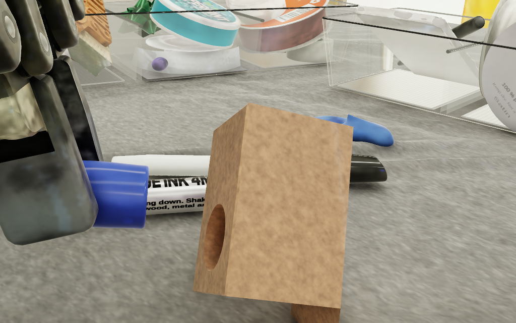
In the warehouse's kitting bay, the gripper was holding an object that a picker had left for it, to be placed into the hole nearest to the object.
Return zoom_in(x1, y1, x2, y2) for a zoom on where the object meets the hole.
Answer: zoom_in(40, 103, 260, 323)
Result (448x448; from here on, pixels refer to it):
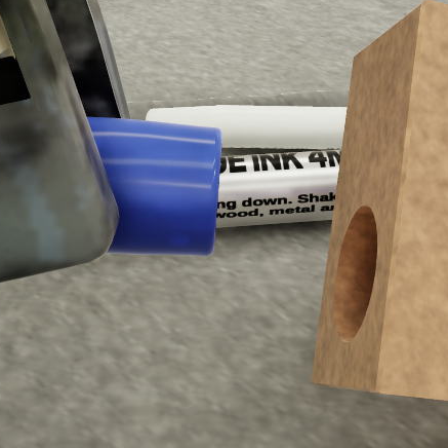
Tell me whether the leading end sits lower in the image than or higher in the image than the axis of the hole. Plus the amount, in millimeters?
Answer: 8.1 mm higher
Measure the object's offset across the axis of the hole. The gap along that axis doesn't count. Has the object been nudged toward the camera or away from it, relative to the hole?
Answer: Toward it
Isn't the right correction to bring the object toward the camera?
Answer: No
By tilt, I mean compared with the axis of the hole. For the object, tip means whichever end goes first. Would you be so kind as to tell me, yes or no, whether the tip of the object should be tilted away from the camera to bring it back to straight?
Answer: Yes
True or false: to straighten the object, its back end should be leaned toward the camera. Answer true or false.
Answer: true
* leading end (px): (218, 192)
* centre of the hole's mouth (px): (354, 273)
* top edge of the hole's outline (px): (365, 205)
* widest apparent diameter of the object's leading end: 129 px
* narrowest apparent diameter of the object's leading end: 1 px
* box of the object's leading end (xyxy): [213, 127, 223, 256]
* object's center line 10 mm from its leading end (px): (141, 187)
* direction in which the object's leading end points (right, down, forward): [0.98, 0.07, 0.18]
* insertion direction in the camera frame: [0.93, 0.18, 0.33]
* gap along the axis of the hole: 21.6 mm
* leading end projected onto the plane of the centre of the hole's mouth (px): (371, 216)
